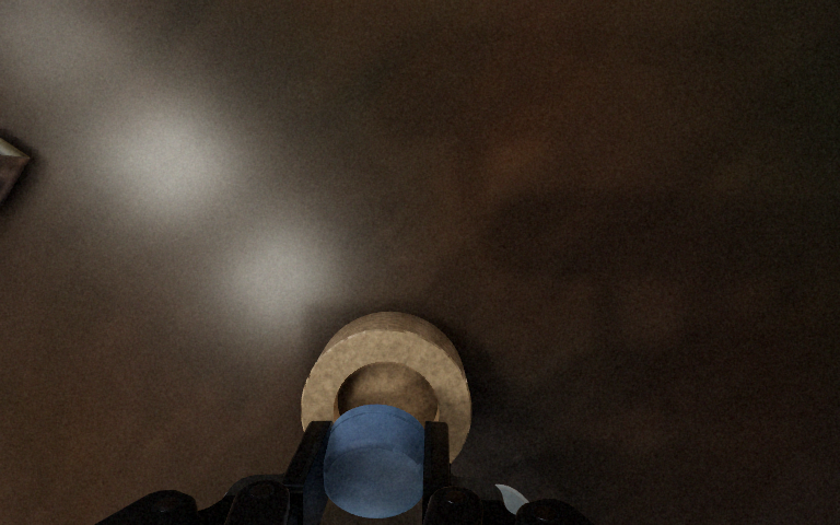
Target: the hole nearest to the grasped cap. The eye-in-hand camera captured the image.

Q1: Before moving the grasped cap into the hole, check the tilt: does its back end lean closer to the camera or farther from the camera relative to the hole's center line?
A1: Farther

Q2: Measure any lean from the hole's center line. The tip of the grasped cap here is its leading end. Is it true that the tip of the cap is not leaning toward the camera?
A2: No

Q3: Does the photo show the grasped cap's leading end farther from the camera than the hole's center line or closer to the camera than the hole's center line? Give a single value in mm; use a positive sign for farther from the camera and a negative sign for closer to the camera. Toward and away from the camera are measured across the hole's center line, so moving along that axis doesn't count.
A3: 1.9

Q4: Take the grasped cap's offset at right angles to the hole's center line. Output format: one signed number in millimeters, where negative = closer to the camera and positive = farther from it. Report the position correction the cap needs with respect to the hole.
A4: -1.9

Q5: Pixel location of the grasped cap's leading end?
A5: [378, 442]

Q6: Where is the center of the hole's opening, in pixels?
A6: [386, 412]

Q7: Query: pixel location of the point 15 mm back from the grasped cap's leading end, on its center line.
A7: [373, 481]

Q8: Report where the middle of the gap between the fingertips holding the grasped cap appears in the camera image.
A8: [378, 450]

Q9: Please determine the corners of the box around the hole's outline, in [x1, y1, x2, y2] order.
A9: [333, 361, 439, 462]

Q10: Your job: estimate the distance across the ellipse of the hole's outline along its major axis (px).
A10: 106 px

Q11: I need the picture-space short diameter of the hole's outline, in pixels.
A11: 100 px

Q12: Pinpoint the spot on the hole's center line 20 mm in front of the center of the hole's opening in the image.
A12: [382, 440]

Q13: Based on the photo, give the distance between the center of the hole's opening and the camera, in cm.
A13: 18.6 cm

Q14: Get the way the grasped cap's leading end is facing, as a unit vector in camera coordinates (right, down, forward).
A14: [0.02, -0.42, 0.91]

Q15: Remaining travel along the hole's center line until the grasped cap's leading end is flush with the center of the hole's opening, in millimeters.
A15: 18.0 mm

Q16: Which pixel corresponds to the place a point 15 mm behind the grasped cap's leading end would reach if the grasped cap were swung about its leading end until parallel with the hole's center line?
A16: [374, 468]

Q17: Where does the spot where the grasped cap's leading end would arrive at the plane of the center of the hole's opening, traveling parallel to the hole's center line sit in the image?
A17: [382, 417]
